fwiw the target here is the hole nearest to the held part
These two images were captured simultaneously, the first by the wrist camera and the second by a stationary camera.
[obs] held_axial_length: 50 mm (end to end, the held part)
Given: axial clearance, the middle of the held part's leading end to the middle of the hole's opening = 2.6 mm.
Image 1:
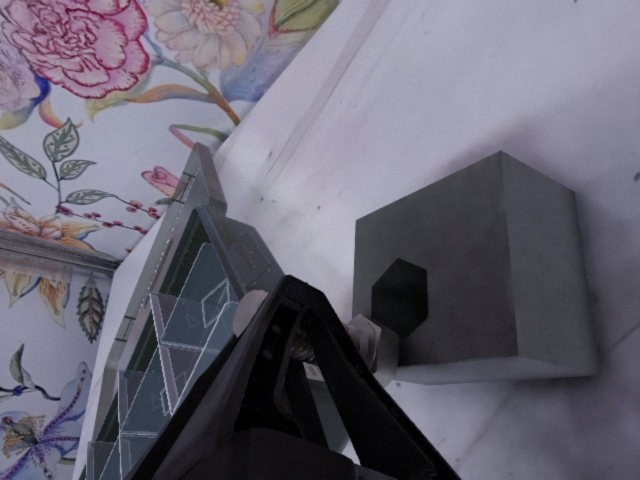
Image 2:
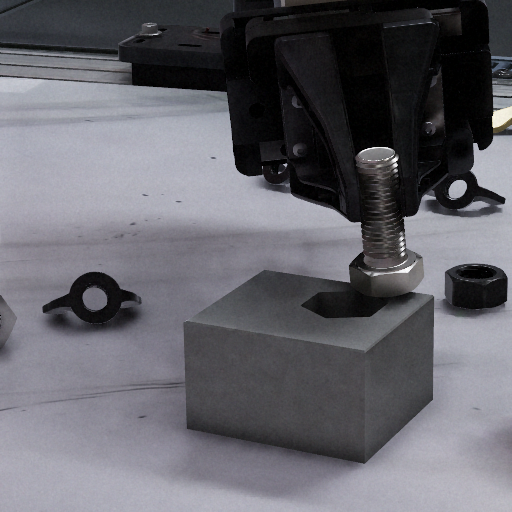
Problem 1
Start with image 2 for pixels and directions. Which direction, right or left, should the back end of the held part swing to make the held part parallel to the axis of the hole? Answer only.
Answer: right
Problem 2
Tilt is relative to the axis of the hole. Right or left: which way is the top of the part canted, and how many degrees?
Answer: Left, 5 degrees
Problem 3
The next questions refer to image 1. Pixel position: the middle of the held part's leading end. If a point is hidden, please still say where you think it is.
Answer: [374, 360]
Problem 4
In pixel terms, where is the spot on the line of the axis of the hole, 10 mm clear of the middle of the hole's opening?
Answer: [375, 294]
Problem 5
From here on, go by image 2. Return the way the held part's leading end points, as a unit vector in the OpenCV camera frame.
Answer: [0.11, 0.91, 0.41]
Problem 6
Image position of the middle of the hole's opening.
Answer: [344, 304]
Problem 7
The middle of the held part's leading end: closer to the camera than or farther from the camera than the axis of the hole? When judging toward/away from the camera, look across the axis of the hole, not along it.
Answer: farther
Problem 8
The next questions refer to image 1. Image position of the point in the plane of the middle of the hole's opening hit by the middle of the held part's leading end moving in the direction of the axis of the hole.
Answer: [380, 361]
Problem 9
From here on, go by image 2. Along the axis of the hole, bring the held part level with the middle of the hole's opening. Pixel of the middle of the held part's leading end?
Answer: [387, 290]
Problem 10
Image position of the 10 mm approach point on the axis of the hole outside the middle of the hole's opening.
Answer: [344, 277]
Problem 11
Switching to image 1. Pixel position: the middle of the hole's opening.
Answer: [397, 300]
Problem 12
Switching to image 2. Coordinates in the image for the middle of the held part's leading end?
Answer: [387, 284]
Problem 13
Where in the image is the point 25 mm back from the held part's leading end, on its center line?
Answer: [382, 220]
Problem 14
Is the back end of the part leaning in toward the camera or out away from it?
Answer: toward
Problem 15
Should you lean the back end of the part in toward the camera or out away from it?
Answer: away
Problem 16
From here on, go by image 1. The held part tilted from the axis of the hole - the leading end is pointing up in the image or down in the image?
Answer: down
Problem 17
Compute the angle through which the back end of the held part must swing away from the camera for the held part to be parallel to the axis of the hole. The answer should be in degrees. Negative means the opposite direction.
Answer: 0
